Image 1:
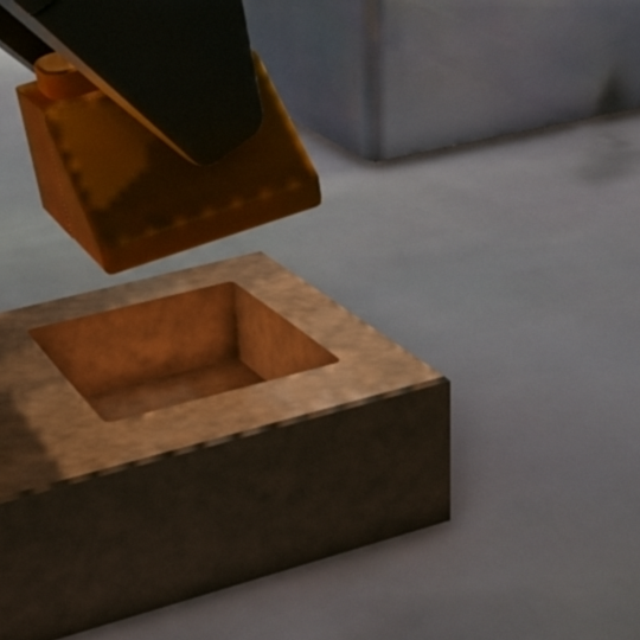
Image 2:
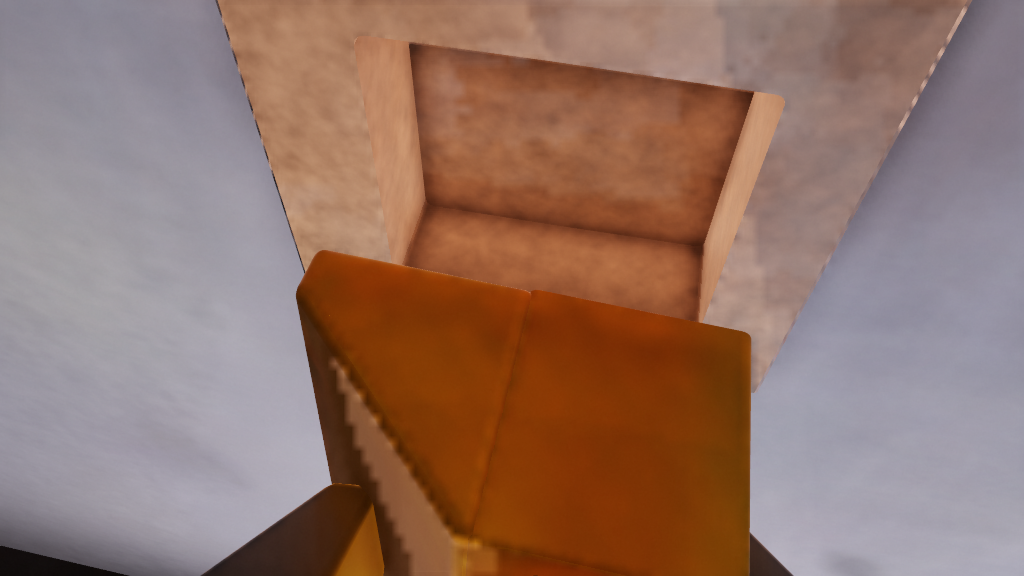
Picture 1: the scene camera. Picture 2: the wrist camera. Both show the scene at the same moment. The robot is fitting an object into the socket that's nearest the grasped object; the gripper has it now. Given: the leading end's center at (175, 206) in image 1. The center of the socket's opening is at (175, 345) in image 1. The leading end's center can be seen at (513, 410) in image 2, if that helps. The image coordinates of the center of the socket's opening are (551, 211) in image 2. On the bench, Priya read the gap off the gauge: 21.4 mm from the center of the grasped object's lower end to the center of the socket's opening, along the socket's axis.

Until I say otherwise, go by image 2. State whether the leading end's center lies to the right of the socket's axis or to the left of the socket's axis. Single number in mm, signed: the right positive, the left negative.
0.6
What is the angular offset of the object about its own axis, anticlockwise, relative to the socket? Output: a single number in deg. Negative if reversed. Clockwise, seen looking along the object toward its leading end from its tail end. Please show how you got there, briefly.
Across its leading end, its midline runs from (336, 372) to (697, 450)
Matched to the socket, that would run from (337, 376) to (699, 446)
So it's rolled about 2° clockwise
Answer: -2
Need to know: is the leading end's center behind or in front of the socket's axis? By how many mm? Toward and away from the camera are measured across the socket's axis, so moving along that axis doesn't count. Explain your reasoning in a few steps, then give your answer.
Image 2: leading end at (513, 410), socket at (551, 211)
Image 1: leading end at (175, 206), socket at (175, 345)
Let g be the gap along the axis, d the offset away from image 2's camera, and s the offset to the right in image 2
s ≈ 0.6 mm
In image 2 it looks 17.3 mm out along the axis: 0.75 g + 0.66 d = 17.3
In image 1 it looks 1.6 mm across the axis (right is positive): 0.96 d - 0.28 s = 1.6
Solving: g = 21.4 mm, d = 1.8 mm
Answer: Behind, 1.8 mm
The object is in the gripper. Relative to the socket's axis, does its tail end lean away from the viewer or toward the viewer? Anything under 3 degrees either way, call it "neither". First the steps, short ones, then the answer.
If it were straight, the object would be seen about 63° from end-on
It's seen about 57° from end-on
Its tail end leans 63 - 57 = 6° toward the viewer, so its leading end points away from the viewer
Answer: Toward
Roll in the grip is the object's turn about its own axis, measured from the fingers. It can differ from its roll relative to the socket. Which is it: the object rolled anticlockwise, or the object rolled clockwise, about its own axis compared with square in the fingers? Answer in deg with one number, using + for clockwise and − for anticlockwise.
3
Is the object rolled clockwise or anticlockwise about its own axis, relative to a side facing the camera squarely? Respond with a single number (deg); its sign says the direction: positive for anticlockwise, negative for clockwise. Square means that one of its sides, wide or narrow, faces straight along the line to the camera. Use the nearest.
3
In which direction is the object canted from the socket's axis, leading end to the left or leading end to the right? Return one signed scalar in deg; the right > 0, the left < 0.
1
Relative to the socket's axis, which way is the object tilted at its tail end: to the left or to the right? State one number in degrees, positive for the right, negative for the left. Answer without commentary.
-1
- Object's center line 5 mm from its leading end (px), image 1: (169, 174)
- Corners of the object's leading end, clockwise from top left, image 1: (40, 207), (233, 145), (325, 206), (107, 278)
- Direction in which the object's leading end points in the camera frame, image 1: [0.20, 0.87, 0.45]
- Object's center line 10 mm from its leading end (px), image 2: (487, 516)
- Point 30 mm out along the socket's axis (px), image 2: (487, 494)
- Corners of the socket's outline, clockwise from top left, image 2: (351, 33), (788, 94), (695, 340), (396, 288)
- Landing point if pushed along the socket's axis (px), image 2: (554, 224)
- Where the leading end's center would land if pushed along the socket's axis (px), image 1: (186, 341)
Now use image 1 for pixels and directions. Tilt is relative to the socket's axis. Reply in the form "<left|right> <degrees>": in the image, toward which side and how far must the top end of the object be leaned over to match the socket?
right 6
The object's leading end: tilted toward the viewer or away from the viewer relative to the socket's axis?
Away
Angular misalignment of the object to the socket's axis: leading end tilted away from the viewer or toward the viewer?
Away
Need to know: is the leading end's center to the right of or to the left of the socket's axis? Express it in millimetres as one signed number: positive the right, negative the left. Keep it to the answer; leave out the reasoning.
1.6
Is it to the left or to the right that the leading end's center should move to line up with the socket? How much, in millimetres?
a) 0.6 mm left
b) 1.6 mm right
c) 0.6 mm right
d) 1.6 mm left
d
